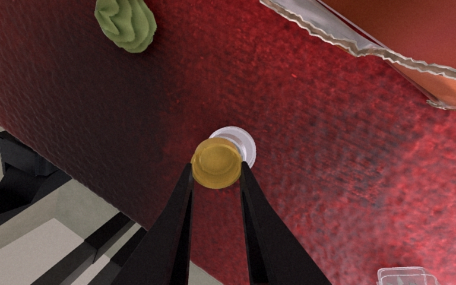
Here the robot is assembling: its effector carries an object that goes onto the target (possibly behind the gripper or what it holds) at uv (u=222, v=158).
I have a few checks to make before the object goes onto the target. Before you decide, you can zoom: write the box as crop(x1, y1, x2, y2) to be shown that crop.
crop(180, 90, 300, 210)
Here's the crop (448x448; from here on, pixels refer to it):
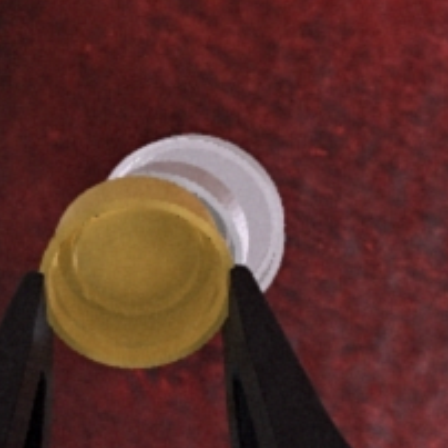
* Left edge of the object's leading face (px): (53, 255)
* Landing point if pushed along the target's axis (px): (158, 225)
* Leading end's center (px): (137, 250)
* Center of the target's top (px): (157, 254)
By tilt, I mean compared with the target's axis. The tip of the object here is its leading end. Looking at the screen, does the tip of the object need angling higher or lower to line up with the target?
Lower
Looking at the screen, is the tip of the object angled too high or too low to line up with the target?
Too high
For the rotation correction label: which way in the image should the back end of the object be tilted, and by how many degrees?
Left, 18°
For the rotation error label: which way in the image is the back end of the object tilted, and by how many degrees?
Right, 18°
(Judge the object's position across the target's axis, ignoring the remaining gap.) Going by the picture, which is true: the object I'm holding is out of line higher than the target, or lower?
higher
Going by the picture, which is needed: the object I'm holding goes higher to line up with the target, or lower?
lower
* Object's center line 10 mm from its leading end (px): (137, 278)
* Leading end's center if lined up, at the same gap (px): (137, 282)
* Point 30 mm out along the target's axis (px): (105, 324)
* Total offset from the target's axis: 6 mm
